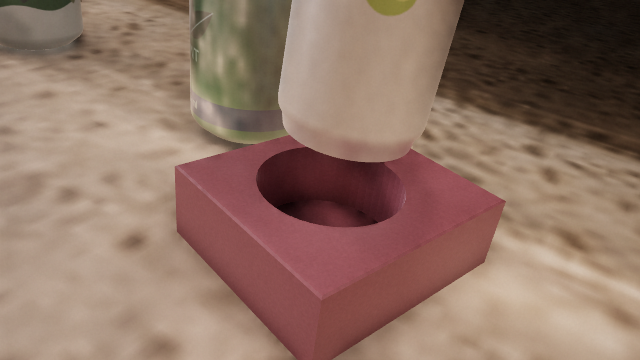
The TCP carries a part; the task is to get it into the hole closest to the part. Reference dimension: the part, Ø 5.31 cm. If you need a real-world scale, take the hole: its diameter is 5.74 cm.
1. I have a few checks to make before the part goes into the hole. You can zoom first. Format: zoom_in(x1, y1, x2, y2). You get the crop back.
zoom_in(190, 0, 510, 320)
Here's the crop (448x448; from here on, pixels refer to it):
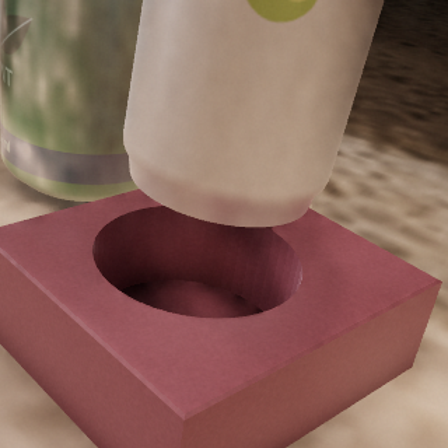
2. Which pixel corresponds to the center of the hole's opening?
[198, 255]
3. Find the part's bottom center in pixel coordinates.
[219, 184]
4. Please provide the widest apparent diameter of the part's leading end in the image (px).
183
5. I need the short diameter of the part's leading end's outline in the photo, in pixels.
74
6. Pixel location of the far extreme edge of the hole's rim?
[205, 207]
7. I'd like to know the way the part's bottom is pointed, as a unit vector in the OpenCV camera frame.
[-0.18, 0.85, 0.49]
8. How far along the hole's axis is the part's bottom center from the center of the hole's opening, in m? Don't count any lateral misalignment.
0.021 m
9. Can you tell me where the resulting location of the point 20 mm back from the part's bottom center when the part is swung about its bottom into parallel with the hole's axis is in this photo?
[230, 111]
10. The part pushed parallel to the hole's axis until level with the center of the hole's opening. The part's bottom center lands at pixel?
[208, 254]
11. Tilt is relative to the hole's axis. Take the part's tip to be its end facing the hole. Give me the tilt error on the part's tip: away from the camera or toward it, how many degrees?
Toward the camera, 2°
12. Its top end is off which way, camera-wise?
Away from the camera.
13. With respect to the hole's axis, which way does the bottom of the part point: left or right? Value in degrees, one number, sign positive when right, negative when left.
-4
